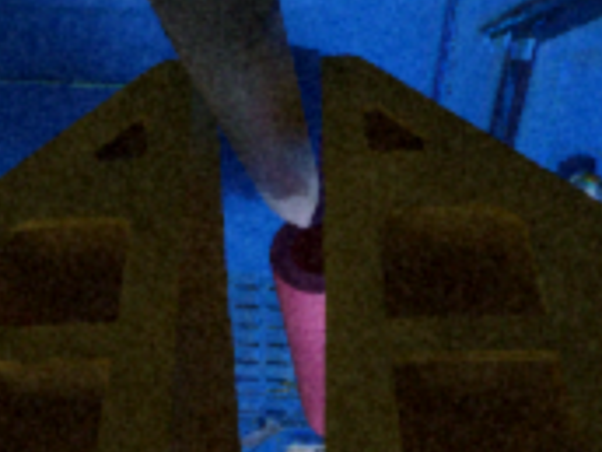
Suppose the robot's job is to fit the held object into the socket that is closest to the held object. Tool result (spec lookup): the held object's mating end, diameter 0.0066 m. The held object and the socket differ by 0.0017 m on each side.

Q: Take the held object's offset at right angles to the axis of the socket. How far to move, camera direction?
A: 4.7 mm toward the camera.

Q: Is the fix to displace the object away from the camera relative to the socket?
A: No

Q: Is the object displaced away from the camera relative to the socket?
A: Yes

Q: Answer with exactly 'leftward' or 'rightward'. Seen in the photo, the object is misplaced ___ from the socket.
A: leftward

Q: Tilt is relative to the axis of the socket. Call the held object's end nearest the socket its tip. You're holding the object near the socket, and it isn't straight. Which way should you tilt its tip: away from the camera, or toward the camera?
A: toward
